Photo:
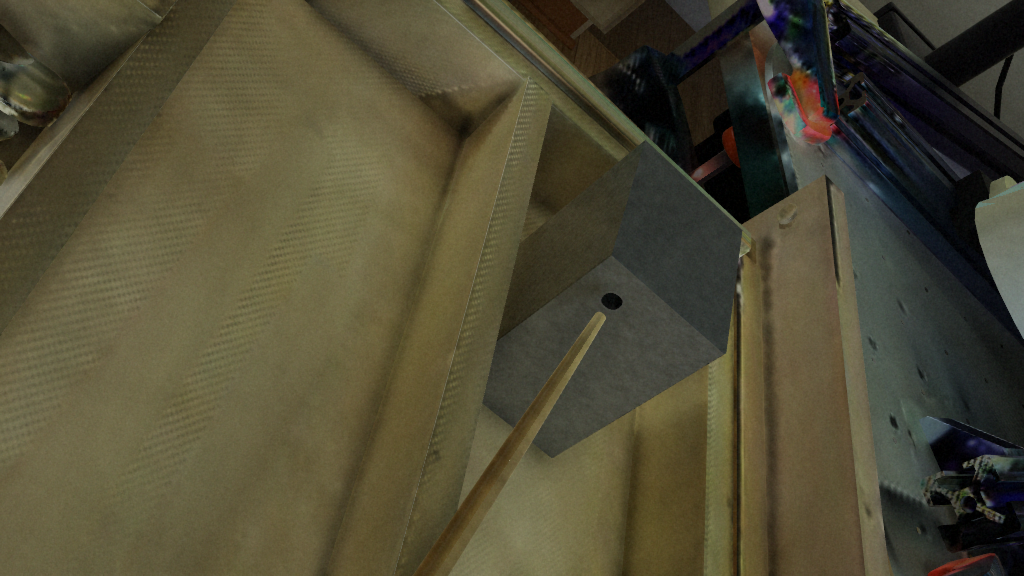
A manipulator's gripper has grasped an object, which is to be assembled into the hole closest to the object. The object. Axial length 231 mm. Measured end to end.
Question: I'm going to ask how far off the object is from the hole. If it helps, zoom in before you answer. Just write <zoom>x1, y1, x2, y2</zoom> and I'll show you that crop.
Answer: <zoom>530, 240, 680, 390</zoom>
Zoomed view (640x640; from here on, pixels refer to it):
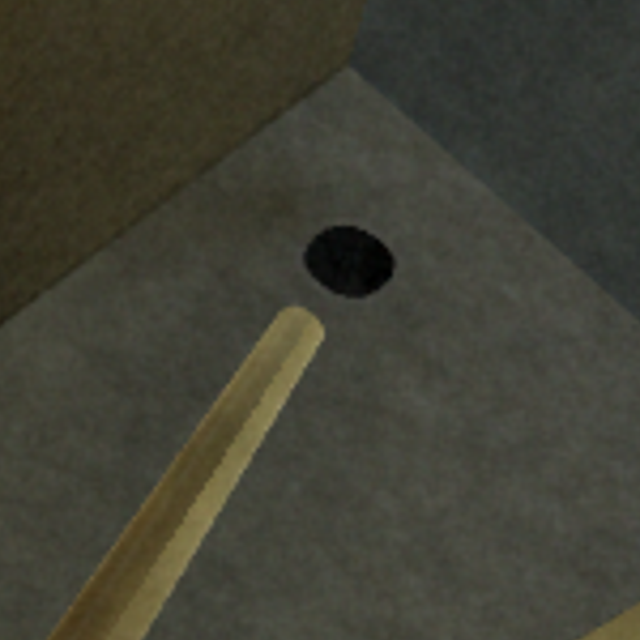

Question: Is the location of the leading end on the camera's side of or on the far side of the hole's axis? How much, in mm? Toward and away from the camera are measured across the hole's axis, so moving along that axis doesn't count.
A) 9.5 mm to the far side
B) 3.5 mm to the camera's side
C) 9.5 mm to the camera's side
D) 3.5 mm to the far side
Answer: B

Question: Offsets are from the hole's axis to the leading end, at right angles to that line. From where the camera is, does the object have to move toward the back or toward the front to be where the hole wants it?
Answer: back

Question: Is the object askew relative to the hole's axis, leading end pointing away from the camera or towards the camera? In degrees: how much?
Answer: Towards, 4°

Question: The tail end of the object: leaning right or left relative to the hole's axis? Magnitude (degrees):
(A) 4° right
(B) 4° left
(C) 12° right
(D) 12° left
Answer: D

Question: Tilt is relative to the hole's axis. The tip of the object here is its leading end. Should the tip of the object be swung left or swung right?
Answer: It should be swung left.
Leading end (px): (300, 326)
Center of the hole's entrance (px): (349, 261)
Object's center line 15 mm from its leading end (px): (191, 492)
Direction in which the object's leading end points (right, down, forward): [0.46, -0.59, 0.67]
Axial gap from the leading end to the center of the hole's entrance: 10.8 mm
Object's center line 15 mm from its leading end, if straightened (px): (250, 500)
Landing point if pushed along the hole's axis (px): (333, 210)
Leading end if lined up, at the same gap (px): (317, 378)
